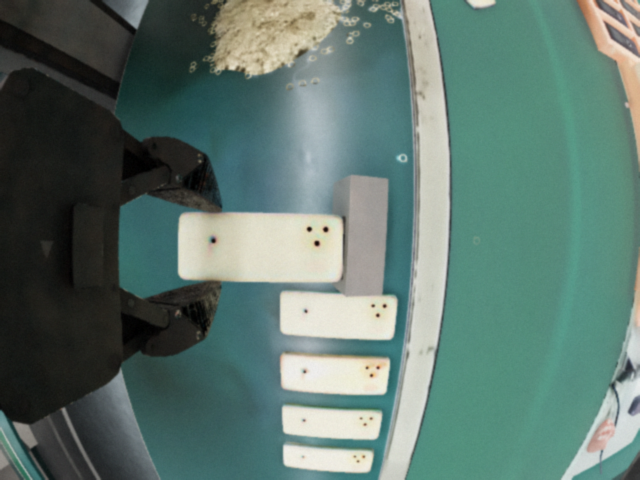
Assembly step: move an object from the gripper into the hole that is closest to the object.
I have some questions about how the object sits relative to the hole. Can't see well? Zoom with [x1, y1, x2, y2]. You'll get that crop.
[90, 90, 380, 380]
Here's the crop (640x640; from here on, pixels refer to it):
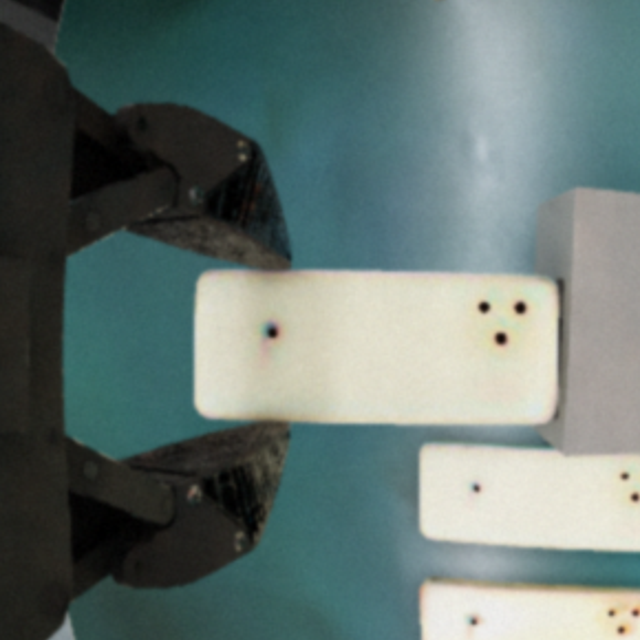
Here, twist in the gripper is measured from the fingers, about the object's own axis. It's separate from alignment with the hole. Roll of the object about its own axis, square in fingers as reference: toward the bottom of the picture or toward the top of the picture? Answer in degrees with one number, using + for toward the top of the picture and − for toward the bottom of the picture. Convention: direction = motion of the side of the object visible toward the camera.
0
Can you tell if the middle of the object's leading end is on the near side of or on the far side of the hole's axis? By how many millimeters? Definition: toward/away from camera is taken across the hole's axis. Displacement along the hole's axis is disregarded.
Hard to tell from this view: somewhere between 15 mm to the near side and 4 mm to the near side. A closer look or another angle would help.
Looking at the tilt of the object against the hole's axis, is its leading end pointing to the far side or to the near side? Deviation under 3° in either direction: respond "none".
near side
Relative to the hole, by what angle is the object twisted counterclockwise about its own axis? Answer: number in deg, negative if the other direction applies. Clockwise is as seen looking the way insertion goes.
5
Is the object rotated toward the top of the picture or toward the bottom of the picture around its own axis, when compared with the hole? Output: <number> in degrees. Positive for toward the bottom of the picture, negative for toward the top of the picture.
-5
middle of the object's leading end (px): (556, 350)
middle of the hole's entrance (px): (557, 350)
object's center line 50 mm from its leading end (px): (407, 347)
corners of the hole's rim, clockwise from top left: (556, 278), (564, 278), (557, 423), (550, 418)
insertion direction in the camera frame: [0.97, 0.02, 0.22]
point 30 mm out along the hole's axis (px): (473, 349)
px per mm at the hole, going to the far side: 0.9
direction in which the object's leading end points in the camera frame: [0.99, 0.02, 0.16]
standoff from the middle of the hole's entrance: 3 mm
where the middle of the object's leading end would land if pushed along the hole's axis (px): (564, 350)
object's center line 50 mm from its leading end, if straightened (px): (407, 347)
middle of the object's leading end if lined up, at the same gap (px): (550, 350)
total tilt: 4°
